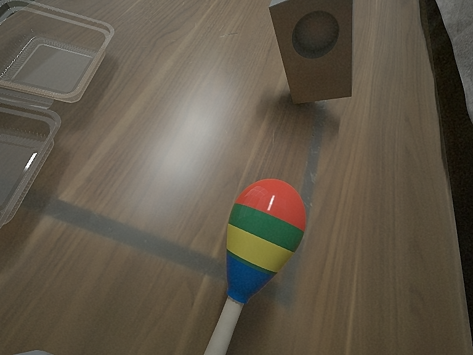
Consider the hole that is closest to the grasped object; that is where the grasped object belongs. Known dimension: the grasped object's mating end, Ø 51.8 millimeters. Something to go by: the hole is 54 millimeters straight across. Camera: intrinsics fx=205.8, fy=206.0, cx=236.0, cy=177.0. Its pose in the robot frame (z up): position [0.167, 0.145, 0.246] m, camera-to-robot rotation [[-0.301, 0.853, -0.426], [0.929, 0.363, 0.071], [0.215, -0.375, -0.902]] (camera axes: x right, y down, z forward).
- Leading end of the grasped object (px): (281, 181)
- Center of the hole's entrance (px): (314, 36)
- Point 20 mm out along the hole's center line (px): (312, 46)
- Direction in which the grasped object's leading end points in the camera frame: [0.40, -0.89, 0.21]
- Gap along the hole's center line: 201.3 mm
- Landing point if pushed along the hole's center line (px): (315, 41)
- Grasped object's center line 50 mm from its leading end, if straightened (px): (267, 242)
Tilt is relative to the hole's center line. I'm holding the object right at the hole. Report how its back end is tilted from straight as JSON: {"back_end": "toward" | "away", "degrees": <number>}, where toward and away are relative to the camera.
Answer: {"back_end": "away", "degrees": 12}
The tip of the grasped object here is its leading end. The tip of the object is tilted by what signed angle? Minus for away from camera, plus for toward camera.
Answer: +12°
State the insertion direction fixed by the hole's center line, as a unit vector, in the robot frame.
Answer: [-1.00, 0.00, 0.00]
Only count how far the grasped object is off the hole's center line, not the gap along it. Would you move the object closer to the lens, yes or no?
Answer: Yes
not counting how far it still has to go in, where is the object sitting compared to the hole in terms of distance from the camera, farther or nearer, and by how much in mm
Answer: farther, 4.8 mm
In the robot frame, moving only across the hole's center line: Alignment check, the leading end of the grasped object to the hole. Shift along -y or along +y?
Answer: -y
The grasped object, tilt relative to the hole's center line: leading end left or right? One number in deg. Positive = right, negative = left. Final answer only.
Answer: 7
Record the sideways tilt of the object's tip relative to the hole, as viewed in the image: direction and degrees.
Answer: Right, 7°
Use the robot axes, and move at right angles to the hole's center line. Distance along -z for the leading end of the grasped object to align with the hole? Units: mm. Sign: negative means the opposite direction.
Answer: -3.8
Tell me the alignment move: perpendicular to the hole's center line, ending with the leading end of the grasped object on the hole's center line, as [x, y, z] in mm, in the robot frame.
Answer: [0.0, -3.9, 3.8]
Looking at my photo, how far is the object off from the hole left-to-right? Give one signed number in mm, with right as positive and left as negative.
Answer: +2.6 mm
